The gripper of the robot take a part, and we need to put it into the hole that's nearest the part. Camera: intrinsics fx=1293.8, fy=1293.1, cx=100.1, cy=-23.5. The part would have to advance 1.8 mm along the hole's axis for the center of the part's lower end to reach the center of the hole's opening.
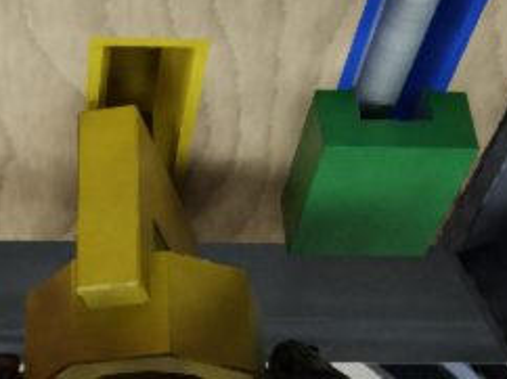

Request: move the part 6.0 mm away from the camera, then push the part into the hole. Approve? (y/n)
No. That move goes the wrong way. Tilt the part's back end 2° toward the camera, pivoting on its leading end. Twist it 18° clockwise, as seen from its back end. Move the part 6.0 mm toward the camera. Then slide it straight in.

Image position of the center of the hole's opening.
(136, 141)

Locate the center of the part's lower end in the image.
(142, 179)

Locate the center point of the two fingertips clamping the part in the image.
(147, 367)

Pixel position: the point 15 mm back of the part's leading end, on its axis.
(144, 292)

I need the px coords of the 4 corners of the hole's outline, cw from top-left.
(106, 47), (192, 49), (161, 219), (90, 218)

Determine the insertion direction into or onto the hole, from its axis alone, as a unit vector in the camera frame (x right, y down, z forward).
[-0.02, -0.77, 0.63]

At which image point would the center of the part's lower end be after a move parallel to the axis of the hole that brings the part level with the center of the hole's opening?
(141, 167)

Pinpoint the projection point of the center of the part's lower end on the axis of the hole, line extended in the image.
(137, 154)
